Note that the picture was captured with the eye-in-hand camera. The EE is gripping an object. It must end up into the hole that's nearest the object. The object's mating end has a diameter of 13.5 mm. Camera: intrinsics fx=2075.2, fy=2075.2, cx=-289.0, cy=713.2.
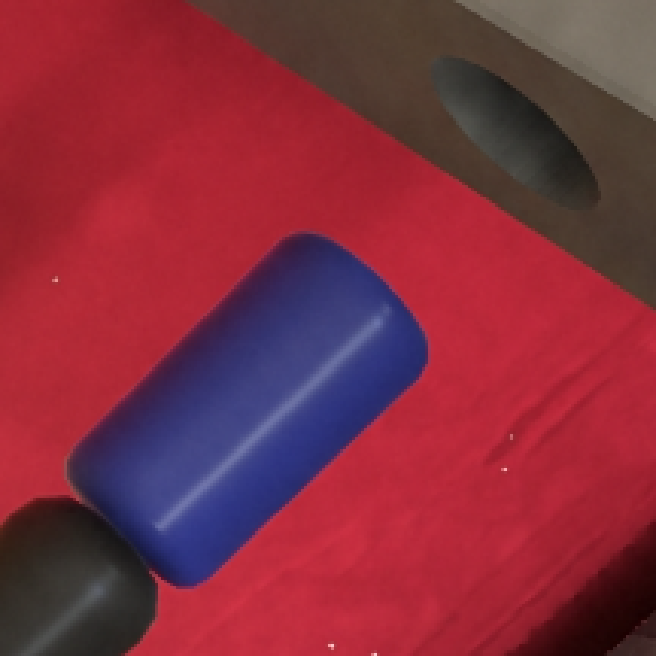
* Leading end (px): (368, 288)
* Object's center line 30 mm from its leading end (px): (55, 600)
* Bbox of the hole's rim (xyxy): [430, 56, 600, 211]
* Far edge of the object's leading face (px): (354, 303)
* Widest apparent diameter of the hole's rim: 219 px
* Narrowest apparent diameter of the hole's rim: 70 px
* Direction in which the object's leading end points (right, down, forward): [0.69, -0.71, -0.14]
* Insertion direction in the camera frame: [0.68, -0.72, -0.14]
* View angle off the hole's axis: 73.0°
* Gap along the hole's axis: 13 mm
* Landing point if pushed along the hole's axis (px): (503, 149)
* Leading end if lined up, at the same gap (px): (375, 276)

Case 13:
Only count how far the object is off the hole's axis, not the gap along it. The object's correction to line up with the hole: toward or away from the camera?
Toward

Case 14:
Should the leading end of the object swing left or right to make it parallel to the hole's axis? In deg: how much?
Left, 0.9°

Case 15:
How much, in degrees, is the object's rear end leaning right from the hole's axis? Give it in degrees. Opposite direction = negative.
-0.9
